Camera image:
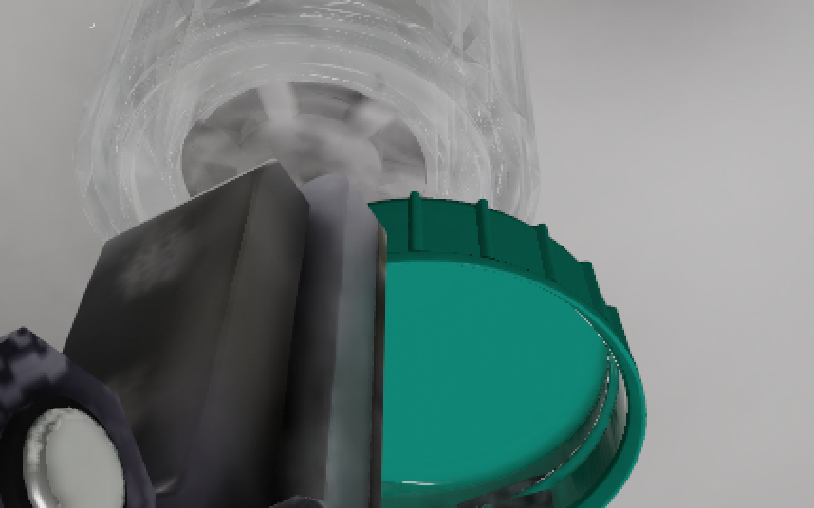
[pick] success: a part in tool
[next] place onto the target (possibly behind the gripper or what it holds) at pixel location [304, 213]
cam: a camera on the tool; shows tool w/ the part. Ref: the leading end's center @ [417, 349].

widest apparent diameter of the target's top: 381 px
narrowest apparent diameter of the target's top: 270 px
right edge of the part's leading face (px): [615, 359]
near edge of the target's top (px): [304, 60]
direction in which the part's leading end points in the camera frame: [0.03, -0.55, 0.84]
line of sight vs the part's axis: 41 degrees
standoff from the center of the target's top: 8.9 mm
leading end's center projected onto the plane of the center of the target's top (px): [417, 282]
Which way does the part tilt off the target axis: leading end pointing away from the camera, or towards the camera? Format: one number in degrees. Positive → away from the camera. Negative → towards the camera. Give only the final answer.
10
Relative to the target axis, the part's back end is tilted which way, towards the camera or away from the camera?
towards
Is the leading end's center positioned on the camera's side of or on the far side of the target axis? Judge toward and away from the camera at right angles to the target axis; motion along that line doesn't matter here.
far side
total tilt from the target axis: 10 degrees
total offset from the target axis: 15.2 mm
